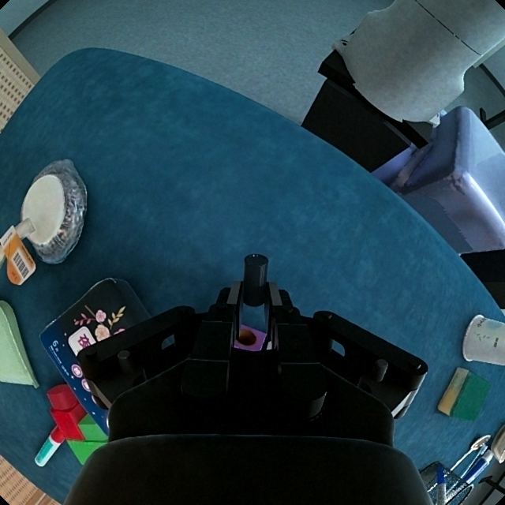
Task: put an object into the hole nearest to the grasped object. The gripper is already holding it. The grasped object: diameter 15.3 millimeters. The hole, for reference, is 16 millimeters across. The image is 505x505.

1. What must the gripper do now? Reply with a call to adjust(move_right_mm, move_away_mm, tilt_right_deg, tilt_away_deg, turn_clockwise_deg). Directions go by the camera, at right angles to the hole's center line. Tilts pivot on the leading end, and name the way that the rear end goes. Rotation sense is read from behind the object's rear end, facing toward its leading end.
adjust(3.4, -2.1, 11, 3, 0)
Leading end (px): (253, 299)
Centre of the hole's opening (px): (246, 337)
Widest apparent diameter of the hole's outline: 21 px
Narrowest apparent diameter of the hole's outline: 15 px
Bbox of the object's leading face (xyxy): [242, 293, 264, 307]
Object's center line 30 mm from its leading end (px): (256, 261)
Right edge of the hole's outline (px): (256, 340)
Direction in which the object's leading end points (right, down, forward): [-0.05, 0.89, 0.45]
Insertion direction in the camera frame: [-0.25, 0.87, 0.42]
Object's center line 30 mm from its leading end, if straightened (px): (265, 262)
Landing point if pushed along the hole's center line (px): (242, 334)
